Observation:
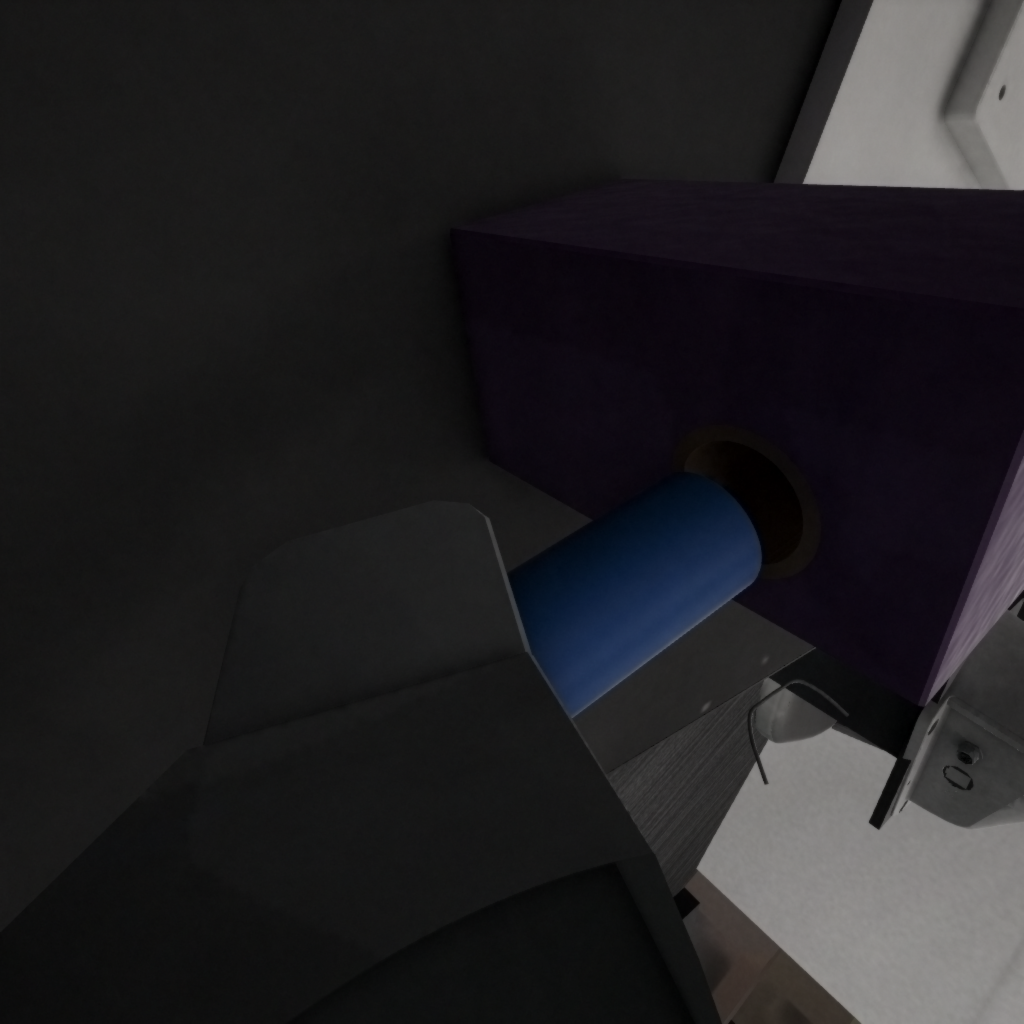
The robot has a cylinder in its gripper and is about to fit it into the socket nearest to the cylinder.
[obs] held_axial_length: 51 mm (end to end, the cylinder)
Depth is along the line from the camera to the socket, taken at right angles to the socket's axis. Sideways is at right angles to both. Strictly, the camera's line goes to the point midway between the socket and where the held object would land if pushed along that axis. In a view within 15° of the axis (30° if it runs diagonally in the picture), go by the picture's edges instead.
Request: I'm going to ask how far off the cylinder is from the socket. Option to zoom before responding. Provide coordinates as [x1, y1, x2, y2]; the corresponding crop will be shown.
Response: [390, 360, 870, 840]
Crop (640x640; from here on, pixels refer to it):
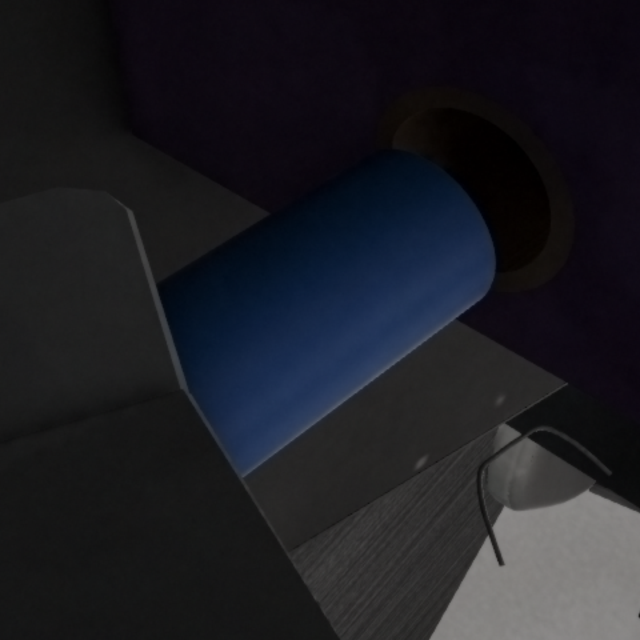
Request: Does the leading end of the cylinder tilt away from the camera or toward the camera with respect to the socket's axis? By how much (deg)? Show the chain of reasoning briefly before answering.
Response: If it were straight, the cylinder would be seen about 50° from end-on
It's seen about 54° from end-on
Its tail end leans 54 - 50 = 4° away from the camera, so its leading end points toward the camera
=> toward, 4°
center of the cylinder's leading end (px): (425, 222)
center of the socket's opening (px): (463, 191)
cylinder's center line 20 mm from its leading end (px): (243, 346)
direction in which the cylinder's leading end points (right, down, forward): [0.81, -0.46, 0.36]
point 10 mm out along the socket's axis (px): (392, 241)
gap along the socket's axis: 8.1 mm
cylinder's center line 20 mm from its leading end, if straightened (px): (253, 343)
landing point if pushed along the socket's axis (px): (483, 182)
